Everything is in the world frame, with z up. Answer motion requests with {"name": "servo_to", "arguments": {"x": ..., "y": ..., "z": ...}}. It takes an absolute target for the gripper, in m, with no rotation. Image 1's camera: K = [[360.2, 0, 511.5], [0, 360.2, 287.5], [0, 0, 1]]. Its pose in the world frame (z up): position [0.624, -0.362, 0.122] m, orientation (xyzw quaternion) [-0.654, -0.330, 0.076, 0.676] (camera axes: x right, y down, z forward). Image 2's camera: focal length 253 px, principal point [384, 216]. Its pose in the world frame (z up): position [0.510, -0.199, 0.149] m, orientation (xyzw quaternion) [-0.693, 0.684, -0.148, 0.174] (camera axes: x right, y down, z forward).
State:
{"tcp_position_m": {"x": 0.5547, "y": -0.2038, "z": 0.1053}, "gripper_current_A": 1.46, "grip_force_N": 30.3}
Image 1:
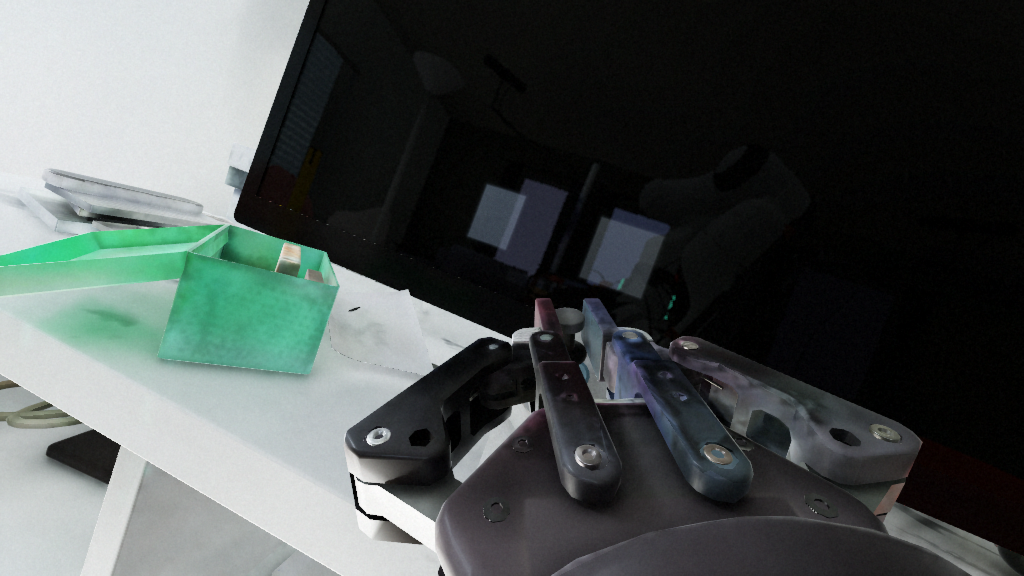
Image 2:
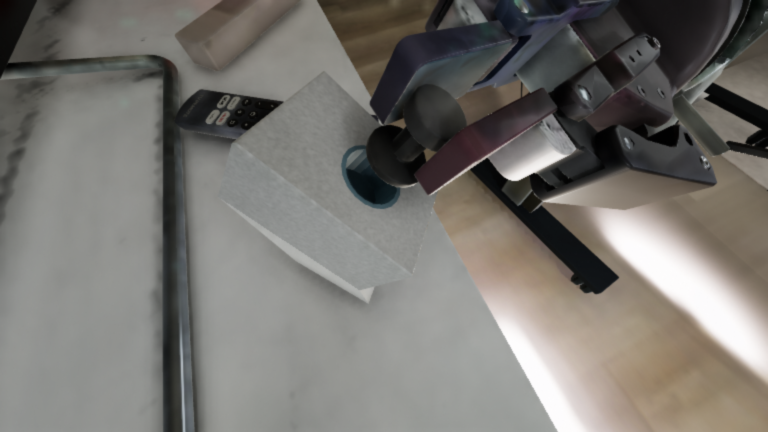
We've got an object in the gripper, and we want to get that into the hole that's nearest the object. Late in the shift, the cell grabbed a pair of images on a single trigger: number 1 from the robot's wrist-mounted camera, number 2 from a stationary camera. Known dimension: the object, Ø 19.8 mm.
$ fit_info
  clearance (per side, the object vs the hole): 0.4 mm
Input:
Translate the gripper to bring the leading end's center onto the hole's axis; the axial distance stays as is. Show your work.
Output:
Now at {"x": 0.5547, "y": -0.2038, "z": 0.1053}
Move by {"x": 0.0004, "y": -0.0002, "z": -0.0001}
x: 0.5547 + 0.0004 = 0.5551
y: -0.2038 - 0.0002 = -0.2040
z: 0.1053 - 0.0001 = 0.1052
Answer: {"name": "servo_to", "arguments": {"x": 0.5551, "y": -0.2040, "z": 0.1052}}
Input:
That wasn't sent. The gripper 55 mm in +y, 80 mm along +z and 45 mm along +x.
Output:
{"name": "servo_to", "arguments": {"x": 0.5997, "y": -0.1488, "z": 0.1853}}
